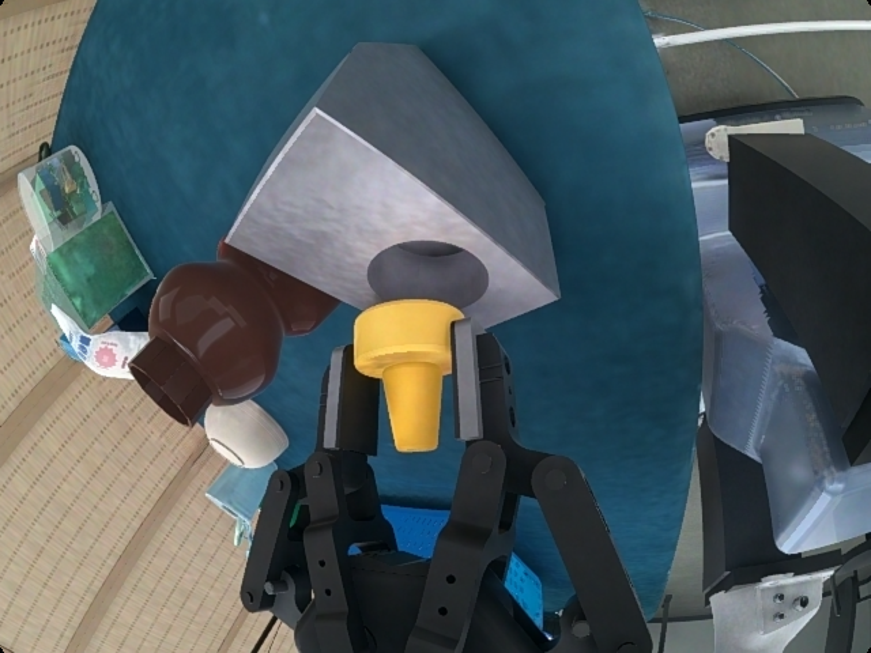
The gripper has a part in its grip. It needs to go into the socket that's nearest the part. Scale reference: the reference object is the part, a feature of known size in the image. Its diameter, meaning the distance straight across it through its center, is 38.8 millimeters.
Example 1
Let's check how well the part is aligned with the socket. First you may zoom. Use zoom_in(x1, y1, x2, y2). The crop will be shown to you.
zoom_in(280, 220, 580, 520)
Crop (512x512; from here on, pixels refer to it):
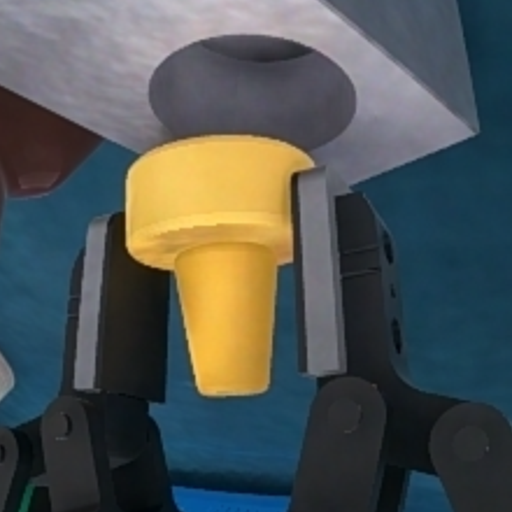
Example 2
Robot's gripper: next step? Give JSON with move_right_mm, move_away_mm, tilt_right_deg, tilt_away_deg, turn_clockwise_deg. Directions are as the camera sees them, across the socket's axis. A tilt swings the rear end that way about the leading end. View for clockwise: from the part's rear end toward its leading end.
{"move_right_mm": 4.9, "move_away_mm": -16.3, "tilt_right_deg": -7, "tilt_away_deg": -8, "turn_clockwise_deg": 0}
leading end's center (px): x=221, y=172
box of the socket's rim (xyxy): [148, 34, 356, 158]
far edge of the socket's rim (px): x=245, y=158
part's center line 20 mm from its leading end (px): x=226, y=266
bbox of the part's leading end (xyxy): [128, 131, 313, 202]
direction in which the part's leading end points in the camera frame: [-0.07, -0.93, 0.35]
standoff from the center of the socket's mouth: 6 mm
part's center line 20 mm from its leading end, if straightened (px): x=213, y=262
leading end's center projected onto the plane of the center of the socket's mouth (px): x=223, y=147
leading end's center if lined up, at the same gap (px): x=250, y=130
